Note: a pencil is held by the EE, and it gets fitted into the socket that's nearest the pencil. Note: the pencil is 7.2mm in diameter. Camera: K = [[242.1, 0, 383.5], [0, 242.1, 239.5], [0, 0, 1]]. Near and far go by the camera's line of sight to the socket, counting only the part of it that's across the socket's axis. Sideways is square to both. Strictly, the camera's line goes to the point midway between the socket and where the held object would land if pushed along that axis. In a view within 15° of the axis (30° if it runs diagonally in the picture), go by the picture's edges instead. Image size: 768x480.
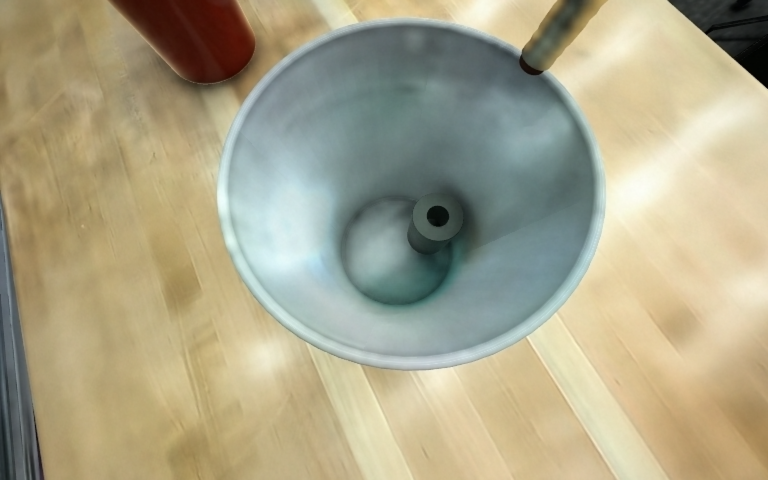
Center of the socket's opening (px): (437, 216)
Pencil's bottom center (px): (529, 67)
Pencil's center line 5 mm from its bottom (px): (547, 43)
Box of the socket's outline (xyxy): [426, 205, 449, 226]
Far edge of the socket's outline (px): (443, 207)
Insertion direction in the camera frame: [0.03, 0.23, 0.97]
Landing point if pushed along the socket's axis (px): (447, 204)
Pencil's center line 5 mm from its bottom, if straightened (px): (543, 44)

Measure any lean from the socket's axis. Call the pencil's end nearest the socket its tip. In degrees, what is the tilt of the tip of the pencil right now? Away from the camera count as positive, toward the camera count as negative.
-9.7°

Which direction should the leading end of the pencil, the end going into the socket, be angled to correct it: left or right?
right

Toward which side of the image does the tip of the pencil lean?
Left

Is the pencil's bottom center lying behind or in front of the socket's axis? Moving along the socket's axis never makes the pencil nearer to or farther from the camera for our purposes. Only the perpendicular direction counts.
Behind

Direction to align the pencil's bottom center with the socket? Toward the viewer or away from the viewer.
Toward
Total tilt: 12.9°
